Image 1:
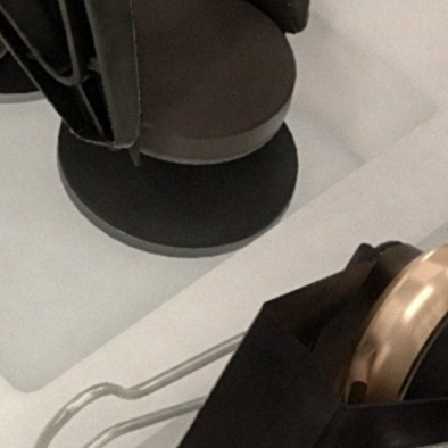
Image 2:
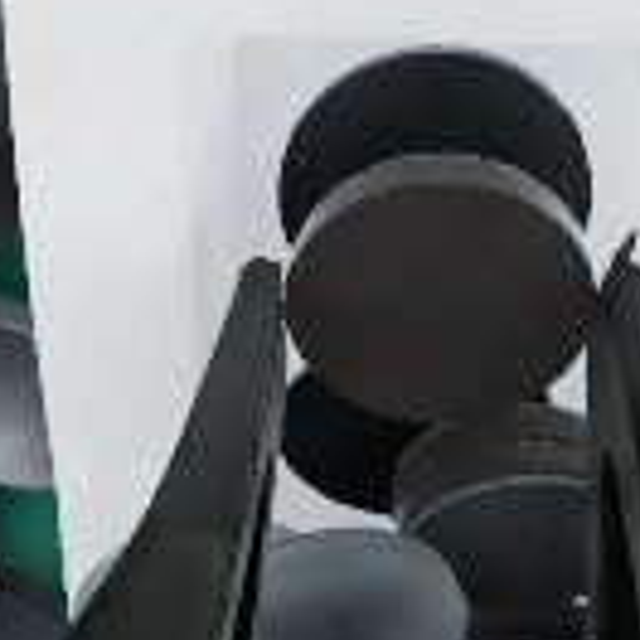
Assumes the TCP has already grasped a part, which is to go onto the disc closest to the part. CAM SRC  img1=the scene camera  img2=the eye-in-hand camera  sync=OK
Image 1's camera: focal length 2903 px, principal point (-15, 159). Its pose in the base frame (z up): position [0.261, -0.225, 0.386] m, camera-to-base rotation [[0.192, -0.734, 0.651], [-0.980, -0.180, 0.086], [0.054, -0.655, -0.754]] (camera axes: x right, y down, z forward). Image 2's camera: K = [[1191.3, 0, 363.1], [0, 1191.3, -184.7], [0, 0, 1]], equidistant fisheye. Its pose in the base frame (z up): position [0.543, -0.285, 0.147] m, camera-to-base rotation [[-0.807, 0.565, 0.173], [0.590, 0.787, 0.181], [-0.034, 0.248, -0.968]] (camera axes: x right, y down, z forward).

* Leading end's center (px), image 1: (187, 88)
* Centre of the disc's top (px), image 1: (177, 150)
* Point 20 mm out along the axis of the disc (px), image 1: (190, 70)
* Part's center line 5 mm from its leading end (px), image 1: (190, 67)
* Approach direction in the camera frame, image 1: [-0.05, 0.65, 0.75]
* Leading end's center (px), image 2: (440, 277)
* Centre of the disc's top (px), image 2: (437, 203)
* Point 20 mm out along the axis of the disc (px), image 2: (440, 299)
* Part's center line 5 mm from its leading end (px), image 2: (440, 303)
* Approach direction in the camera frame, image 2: [0.03, -0.25, 0.97]
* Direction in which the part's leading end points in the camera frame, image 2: [0.05, -0.25, 0.97]
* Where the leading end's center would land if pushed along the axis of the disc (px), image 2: (437, 203)
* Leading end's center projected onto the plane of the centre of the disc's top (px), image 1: (177, 150)
